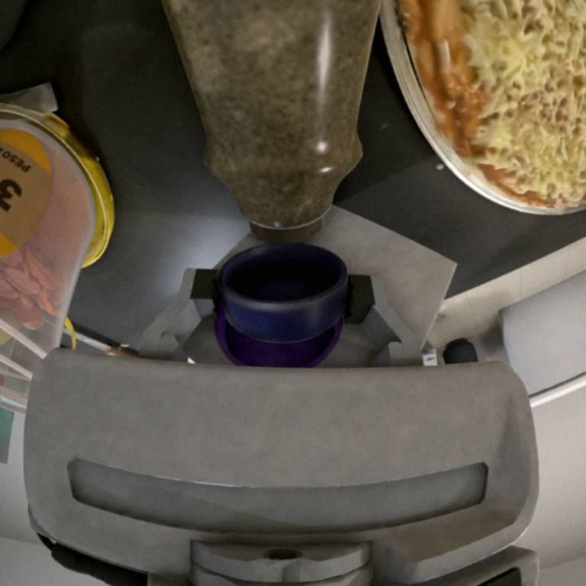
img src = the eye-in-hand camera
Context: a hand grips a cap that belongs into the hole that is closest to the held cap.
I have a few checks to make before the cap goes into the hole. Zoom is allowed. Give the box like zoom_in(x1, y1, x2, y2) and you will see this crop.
zoom_in(170, 170, 420, 420)
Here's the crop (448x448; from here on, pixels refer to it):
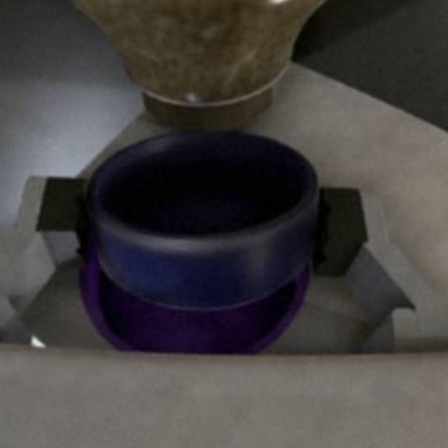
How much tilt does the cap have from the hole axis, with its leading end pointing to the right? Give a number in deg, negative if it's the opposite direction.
-5
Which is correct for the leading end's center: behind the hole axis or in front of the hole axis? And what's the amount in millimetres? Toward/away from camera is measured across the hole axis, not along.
1.5 mm in front
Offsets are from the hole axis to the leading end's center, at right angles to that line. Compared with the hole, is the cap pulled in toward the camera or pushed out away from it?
Pulled in
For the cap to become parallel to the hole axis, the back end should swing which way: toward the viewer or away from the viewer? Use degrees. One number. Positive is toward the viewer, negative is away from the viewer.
24
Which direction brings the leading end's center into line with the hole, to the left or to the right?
left
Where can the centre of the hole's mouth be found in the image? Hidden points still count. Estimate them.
[192, 259]
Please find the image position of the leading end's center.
[205, 241]
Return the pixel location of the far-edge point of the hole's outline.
[179, 176]
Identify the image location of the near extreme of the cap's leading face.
[223, 312]
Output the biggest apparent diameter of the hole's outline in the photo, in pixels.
212
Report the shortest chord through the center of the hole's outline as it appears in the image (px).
186
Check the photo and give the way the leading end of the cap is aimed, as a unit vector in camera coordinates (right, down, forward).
[0.03, 0.84, 0.54]
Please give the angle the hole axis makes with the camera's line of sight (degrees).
29
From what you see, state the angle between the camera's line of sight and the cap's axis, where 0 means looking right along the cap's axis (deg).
55
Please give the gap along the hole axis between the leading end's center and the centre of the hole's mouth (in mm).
11.2
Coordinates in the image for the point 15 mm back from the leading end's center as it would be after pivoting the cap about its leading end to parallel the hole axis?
[200, 209]
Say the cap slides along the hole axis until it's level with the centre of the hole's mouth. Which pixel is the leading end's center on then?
[208, 261]
